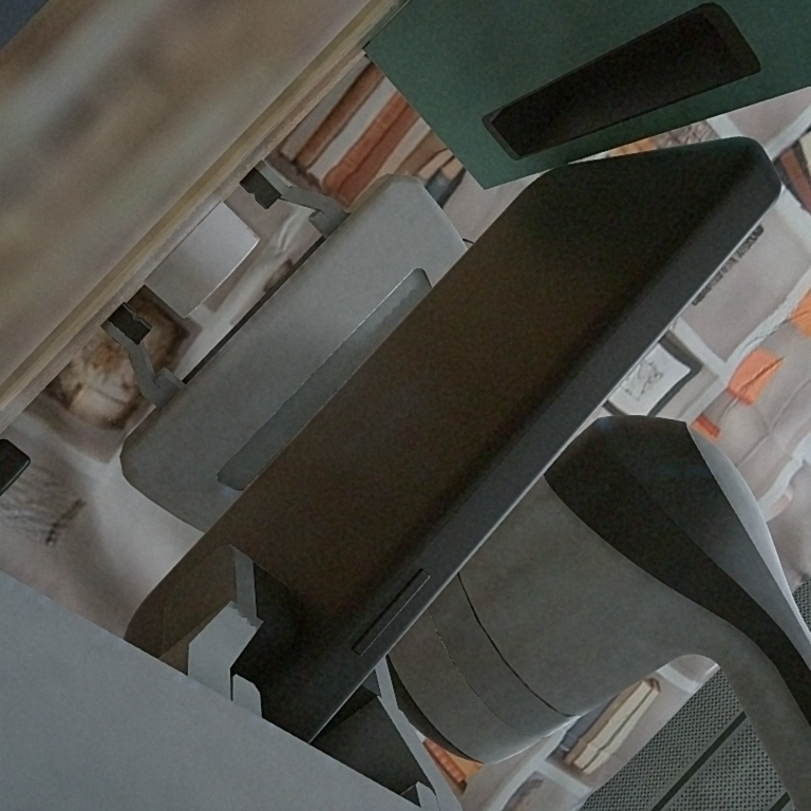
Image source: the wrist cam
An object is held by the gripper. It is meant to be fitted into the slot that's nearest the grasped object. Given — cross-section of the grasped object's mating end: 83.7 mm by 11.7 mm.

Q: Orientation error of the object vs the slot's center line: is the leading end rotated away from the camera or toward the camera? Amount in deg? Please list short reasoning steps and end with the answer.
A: Leading end at (651, 167)
50 mm back along its center line: (513, 320)
If it were straight, that would be at (520, 322)
The difference has a component of 2.6 px away from the camera
At about 1.47 px/mm, that's 2.6 / 1.47 = 1.8 mm
Its back end leans asin(1.8 / 50) = 2° that way, so its leading end points toward the camera
Final answer: 2° toward
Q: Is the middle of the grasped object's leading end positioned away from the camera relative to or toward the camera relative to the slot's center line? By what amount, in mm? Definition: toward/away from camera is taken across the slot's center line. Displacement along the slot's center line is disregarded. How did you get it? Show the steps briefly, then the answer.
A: Leading end at (651, 167), slot at (589, 99)
Gap along the axis ≈ 1.7 mm
Pushed straight in, it lands at (656, 162)
Its miss has a component of 3.1 px away from the camera
Scale that way ≈ 2.52 px/mm
Offset = 3.1 / 2.52 = 1.2 mm
Final answer: 1.2 mm away
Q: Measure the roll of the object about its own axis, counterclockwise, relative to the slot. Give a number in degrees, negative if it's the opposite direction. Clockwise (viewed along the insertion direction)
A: -4
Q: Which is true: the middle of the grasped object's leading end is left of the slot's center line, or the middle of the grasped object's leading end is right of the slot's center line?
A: Right
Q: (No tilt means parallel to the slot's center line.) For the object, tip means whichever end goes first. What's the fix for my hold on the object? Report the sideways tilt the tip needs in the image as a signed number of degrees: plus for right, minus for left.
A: -2°
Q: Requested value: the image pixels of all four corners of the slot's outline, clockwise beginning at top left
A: (486, 117), (702, 8), (746, 73), (519, 157)
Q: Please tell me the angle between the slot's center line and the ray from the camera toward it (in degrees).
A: 57
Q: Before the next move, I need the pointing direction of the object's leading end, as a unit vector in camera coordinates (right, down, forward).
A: [0.67, -0.73, 0.13]
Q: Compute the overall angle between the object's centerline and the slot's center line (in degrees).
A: 3
